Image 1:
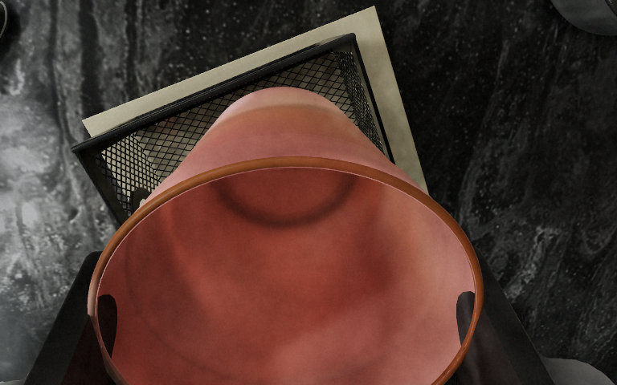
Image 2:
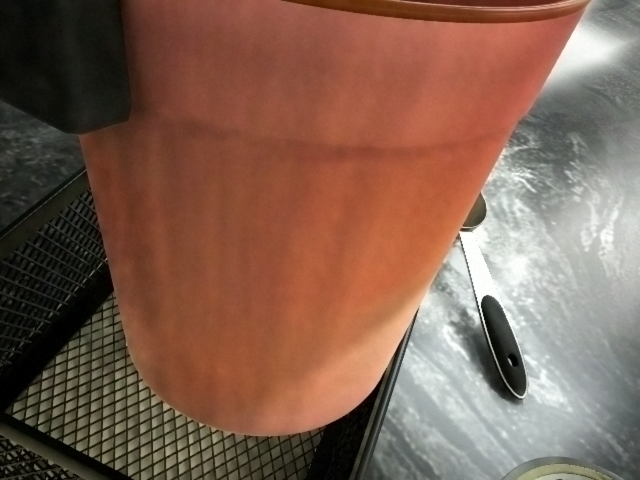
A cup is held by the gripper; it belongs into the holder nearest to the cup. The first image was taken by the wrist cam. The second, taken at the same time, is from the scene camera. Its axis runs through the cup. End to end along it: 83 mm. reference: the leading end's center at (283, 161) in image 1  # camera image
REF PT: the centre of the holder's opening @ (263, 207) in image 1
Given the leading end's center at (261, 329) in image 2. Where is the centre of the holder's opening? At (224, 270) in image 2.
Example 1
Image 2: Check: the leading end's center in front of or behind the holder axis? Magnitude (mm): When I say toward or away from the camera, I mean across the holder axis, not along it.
18.4 mm in front

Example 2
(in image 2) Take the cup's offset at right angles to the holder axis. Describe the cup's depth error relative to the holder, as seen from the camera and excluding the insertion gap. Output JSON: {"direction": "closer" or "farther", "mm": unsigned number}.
{"direction": "closer", "mm": 18.4}
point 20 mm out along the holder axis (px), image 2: (237, 213)
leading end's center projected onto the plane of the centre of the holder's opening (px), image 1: (283, 158)

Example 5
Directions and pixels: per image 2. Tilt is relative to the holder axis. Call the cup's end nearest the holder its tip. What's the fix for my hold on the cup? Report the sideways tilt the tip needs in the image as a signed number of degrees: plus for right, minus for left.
-7°
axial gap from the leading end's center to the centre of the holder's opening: 5.1 mm
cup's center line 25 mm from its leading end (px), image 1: (285, 193)
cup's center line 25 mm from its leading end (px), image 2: (273, 241)

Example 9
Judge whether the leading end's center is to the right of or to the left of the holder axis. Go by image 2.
right

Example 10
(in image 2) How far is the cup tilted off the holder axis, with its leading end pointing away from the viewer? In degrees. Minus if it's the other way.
-6

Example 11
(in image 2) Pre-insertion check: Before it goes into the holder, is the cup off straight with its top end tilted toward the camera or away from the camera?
Its top end is tilted 6° away from the camera.
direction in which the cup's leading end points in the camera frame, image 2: [-0.16, 0.78, 0.61]
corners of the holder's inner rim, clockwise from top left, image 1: (76, 150), (352, 38), (421, 255), (193, 341)
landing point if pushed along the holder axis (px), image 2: (256, 341)
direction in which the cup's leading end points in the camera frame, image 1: [-0.07, -0.48, 0.88]

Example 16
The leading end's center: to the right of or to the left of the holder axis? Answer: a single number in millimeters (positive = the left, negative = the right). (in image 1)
-8.2

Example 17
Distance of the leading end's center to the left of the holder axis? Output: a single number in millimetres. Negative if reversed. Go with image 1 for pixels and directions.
-8.2

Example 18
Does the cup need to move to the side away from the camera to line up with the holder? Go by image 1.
Yes

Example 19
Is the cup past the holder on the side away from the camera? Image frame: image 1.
No
